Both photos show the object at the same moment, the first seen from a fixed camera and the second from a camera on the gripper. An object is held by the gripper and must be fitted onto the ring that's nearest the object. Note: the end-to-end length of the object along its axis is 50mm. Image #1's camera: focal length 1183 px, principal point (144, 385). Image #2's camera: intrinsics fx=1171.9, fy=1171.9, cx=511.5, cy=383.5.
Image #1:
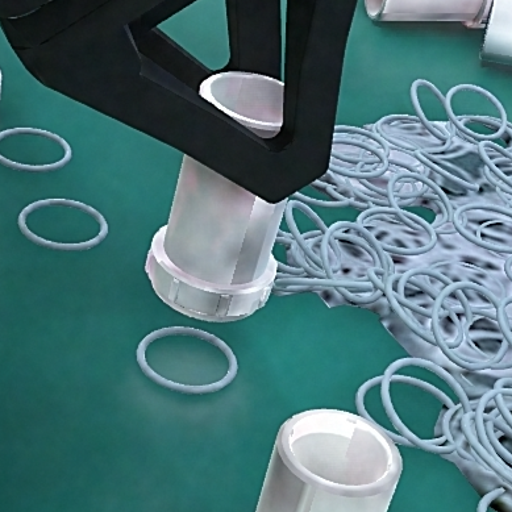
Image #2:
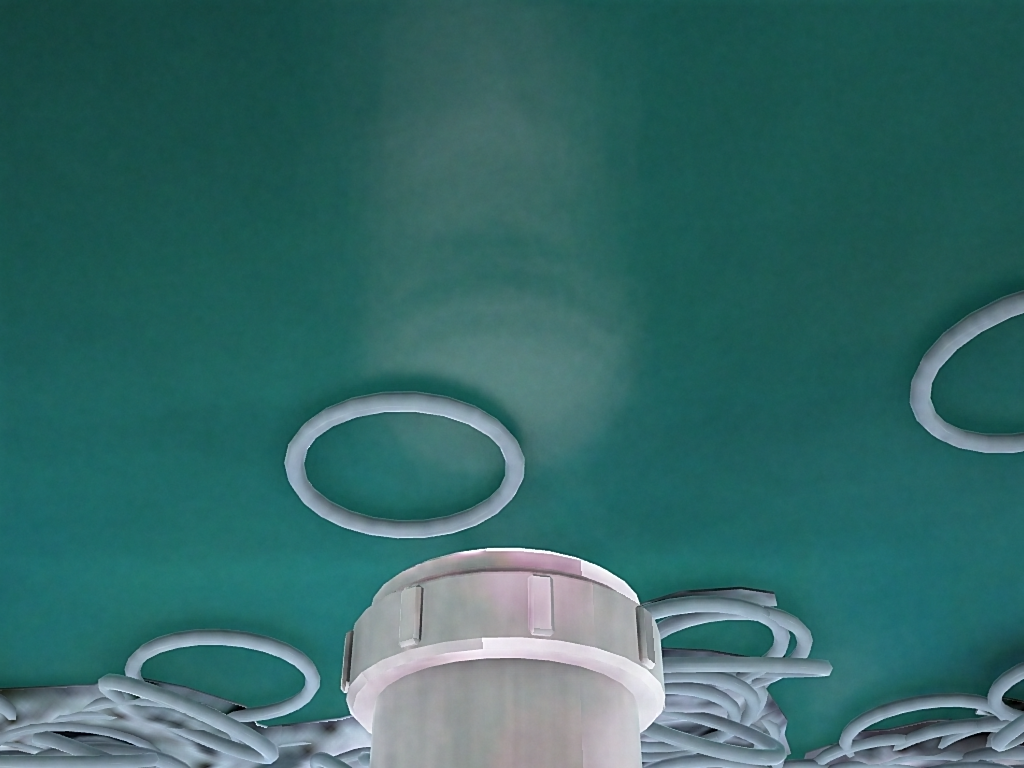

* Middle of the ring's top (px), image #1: (187, 356)
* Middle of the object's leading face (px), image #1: (205, 289)
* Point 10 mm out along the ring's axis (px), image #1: (194, 323)
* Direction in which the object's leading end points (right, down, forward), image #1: [-0.19, 0.75, 0.64]
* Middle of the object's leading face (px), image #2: (505, 609)
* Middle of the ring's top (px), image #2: (405, 476)
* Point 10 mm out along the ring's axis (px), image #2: (402, 562)
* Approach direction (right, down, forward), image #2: [-0.03, -0.77, 0.64]
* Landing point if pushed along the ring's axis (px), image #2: (502, 508)
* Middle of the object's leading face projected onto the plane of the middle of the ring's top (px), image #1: (197, 329)

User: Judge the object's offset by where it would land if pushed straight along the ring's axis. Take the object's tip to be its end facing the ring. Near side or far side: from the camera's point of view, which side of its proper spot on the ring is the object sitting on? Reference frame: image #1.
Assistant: Far side

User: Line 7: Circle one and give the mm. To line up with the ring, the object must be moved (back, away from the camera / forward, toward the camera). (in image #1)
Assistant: Forward, toward the camera, 11.6 mm

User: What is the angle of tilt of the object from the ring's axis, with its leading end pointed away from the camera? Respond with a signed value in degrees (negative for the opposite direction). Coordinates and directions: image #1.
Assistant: 0

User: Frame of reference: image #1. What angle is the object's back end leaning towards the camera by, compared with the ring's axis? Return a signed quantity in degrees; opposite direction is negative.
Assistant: 0

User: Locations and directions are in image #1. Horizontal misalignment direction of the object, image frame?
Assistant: right

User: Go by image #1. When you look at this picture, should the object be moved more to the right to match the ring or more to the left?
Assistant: left

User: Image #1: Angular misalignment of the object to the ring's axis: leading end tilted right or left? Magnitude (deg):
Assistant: 3° left
